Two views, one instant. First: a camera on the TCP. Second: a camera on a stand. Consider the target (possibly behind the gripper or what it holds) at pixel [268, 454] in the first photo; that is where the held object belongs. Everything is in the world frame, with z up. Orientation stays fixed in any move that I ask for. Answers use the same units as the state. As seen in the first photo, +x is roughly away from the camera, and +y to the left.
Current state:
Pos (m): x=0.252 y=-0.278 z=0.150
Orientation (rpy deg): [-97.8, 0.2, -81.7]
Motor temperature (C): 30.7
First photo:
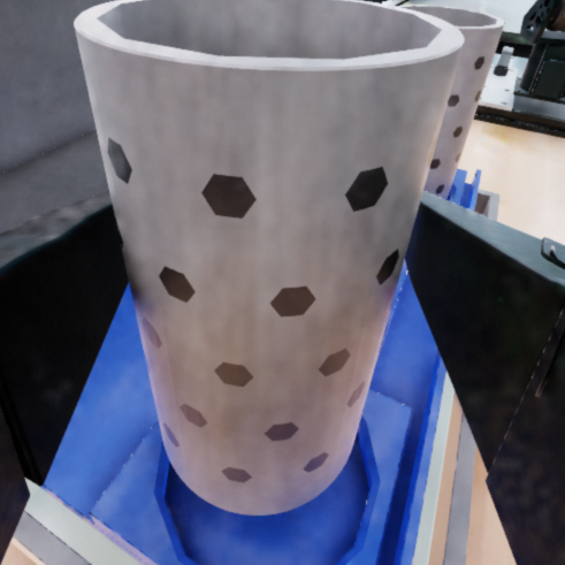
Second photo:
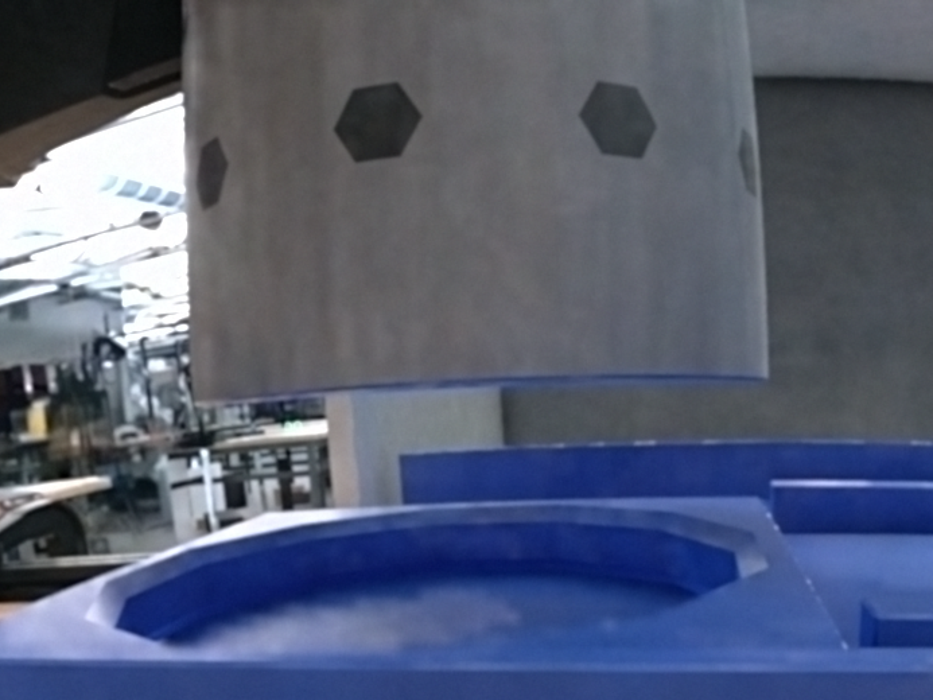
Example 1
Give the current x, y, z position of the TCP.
x=0.252 y=-0.278 z=0.150

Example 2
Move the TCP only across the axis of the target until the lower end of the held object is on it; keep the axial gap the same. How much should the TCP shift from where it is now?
x=-0.007 y=-0.004 z=0.000
